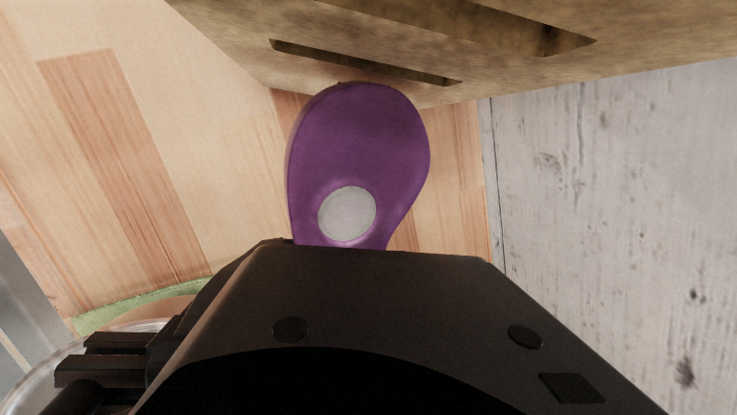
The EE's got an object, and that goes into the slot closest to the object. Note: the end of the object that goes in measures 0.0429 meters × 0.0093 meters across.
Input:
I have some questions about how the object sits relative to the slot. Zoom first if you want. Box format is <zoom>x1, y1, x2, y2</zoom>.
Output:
<zoom>270, 0, 620, 350</zoom>
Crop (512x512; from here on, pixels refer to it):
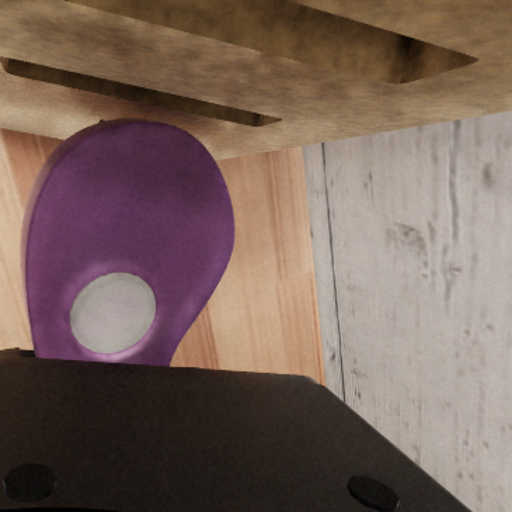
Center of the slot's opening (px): (145, 96)
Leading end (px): (144, 118)
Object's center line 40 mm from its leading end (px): (125, 320)
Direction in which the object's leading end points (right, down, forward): [0.10, -0.91, -0.41]
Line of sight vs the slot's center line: 78°
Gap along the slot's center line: 2.1 mm
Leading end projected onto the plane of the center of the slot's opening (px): (146, 106)
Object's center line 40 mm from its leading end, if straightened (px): (113, 332)
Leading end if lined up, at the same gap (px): (143, 110)
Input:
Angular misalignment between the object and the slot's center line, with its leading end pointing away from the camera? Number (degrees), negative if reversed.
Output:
-10
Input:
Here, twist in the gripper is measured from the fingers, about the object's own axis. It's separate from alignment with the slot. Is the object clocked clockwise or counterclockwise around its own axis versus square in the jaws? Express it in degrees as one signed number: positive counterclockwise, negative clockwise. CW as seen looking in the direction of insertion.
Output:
-17
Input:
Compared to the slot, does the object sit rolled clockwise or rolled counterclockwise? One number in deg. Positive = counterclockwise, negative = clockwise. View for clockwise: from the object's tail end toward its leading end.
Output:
-12
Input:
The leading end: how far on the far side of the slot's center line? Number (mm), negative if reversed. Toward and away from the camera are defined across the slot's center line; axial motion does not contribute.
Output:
+7.2
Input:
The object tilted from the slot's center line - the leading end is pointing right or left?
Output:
Left
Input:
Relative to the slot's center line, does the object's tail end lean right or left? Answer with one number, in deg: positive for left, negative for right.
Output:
-3
